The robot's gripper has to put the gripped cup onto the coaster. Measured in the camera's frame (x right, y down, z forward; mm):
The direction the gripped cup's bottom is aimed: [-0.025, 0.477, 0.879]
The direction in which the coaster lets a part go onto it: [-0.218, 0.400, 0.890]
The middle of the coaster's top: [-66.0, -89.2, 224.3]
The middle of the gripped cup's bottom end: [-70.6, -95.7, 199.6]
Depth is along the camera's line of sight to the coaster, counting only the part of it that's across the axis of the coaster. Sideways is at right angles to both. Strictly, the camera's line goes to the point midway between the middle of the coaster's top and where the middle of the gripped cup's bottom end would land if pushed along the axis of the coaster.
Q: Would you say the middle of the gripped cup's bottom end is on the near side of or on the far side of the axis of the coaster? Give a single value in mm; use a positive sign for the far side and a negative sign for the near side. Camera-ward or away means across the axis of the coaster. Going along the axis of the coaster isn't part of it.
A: -2.3
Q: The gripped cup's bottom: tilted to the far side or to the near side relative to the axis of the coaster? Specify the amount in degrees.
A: 6° to the near side
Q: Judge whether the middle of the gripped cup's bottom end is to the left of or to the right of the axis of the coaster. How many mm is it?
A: 10.7 mm left
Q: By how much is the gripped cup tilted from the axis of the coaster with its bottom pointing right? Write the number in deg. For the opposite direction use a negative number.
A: 10
